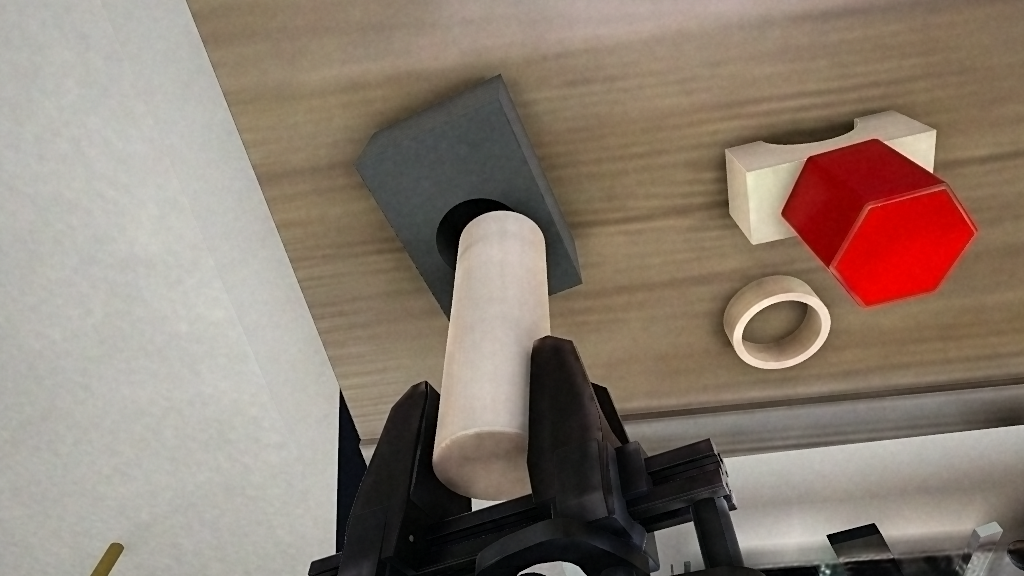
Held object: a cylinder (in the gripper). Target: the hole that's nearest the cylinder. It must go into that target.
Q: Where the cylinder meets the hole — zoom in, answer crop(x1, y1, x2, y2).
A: crop(310, 150, 730, 570)
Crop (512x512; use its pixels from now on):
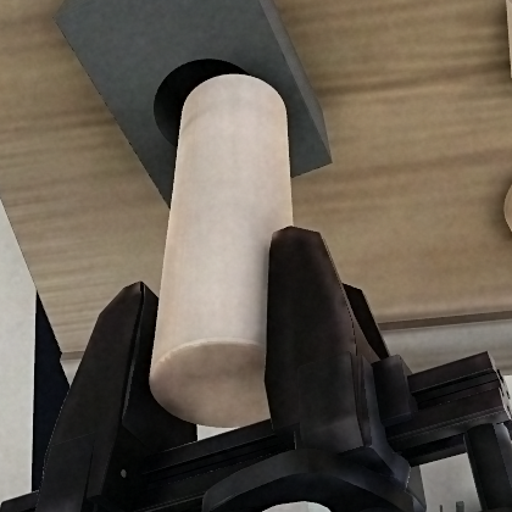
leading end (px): [234, 116]
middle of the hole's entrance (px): [209, 110]
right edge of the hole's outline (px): [264, 113]
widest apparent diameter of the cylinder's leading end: 104 px
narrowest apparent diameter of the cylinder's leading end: 83 px
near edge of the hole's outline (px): [211, 58]
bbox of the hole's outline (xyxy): [153, 59, 264, 157]
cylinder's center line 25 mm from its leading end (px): [231, 173]
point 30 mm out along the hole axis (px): [204, 164]
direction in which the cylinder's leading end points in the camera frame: [0.02, -0.64, 0.77]
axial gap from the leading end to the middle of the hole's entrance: 3.0 mm
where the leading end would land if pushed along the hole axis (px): [234, 111]
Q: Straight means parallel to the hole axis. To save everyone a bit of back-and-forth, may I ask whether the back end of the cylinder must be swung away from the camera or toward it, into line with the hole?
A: Toward
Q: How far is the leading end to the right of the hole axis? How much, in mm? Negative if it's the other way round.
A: 7.2
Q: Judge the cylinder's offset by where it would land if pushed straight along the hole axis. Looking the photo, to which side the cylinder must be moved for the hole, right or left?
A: Left
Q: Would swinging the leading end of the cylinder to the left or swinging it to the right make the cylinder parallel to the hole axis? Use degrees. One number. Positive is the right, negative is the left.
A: 0
